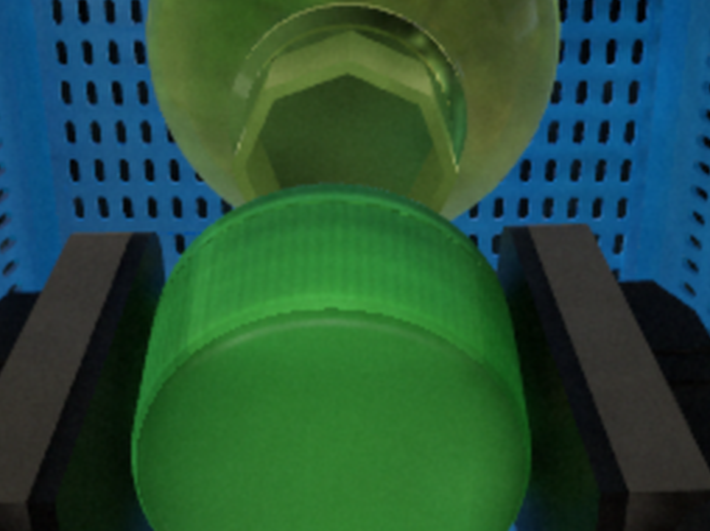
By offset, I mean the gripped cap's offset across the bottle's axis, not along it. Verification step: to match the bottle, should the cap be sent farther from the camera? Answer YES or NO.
NO

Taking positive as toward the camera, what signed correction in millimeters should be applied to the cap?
+5 mm

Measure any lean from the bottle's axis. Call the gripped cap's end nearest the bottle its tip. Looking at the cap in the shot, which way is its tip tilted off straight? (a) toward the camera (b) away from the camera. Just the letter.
a
